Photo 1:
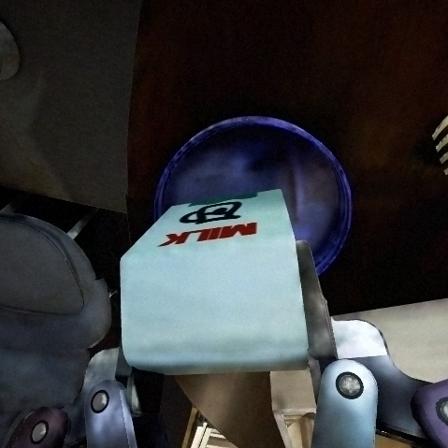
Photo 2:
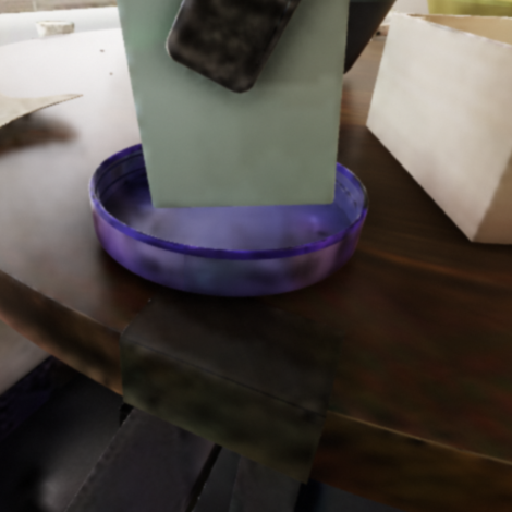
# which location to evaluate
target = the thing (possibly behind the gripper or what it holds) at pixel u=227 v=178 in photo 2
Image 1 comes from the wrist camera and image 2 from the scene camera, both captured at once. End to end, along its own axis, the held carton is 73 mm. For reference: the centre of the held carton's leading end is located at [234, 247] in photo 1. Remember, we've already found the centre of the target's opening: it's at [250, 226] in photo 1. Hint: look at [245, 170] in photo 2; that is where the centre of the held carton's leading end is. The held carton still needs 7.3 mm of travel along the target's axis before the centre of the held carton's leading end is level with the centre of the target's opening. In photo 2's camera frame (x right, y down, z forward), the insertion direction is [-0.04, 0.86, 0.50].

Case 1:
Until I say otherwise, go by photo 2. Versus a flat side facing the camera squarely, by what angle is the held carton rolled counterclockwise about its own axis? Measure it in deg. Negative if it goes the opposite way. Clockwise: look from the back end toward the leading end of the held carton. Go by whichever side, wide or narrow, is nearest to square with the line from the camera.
-4
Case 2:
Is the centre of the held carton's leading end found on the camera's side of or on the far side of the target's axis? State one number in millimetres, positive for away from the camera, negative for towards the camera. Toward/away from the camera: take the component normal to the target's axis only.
-8.9
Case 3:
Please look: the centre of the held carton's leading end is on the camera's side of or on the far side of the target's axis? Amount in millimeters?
camera's side, 8.9 mm
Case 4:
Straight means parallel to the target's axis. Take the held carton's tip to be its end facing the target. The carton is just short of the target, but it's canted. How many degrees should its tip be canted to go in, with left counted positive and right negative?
+7°
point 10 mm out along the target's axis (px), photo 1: [250, 236]
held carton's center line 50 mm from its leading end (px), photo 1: [223, 308]
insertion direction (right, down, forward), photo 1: [0.08, -0.58, 0.81]
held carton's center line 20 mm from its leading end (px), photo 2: [243, 109]
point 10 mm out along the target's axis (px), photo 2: [230, 151]
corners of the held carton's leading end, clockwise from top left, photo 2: [184, 144], [318, 139], [335, 207], [152, 209]
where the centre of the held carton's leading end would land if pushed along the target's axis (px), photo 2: [243, 190]
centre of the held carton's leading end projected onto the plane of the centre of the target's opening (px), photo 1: [234, 239]
